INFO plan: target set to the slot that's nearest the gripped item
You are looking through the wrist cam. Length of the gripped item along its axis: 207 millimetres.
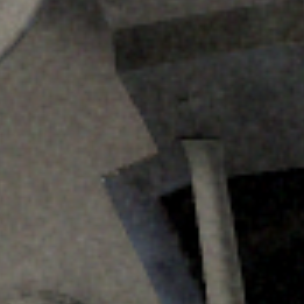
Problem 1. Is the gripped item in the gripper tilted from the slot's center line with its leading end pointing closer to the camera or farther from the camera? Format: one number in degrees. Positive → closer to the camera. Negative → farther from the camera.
-20
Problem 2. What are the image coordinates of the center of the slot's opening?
[197, 138]
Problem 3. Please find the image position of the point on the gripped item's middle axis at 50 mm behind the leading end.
[221, 258]
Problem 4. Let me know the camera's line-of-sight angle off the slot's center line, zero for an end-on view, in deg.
61°
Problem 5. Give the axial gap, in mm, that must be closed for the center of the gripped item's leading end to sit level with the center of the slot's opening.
2.3 mm
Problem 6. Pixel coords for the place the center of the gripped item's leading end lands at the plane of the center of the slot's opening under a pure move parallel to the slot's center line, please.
[202, 133]
